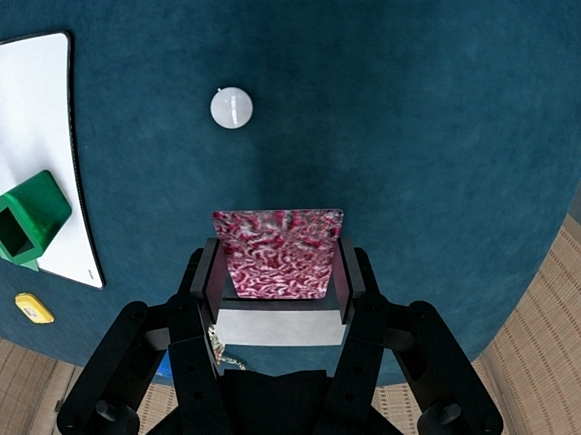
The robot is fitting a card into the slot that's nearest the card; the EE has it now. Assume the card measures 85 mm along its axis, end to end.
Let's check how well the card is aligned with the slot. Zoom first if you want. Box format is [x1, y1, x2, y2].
[150, 100, 370, 320]
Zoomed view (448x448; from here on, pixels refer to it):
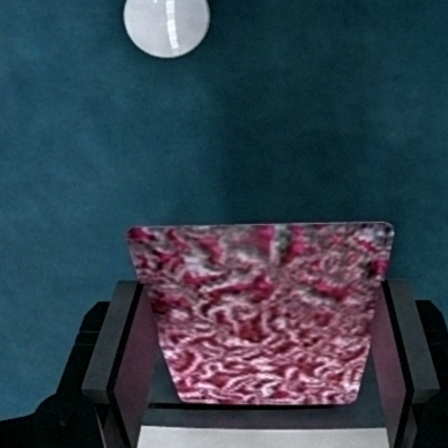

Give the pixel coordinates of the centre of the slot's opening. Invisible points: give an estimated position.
[240, 407]

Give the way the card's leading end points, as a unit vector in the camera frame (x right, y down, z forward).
[0.00, 0.66, 0.75]

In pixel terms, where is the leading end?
[267, 403]

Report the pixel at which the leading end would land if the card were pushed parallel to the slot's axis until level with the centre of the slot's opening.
[268, 413]

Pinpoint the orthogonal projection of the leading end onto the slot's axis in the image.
[239, 398]

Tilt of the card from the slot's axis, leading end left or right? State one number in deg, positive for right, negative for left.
+1.1

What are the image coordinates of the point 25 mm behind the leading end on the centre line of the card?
[266, 367]

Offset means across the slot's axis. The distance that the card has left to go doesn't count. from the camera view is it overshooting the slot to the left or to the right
to the right

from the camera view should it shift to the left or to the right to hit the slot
to the left

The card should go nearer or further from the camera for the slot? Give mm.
Further, 3.2 mm.

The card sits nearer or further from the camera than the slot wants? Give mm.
Nearer, 3.2 mm.

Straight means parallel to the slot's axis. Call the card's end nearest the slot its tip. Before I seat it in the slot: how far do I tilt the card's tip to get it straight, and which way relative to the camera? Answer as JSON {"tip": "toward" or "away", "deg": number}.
{"tip": "toward", "deg": 14.9}

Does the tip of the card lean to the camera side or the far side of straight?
It leans to the far side, by 14.9°.
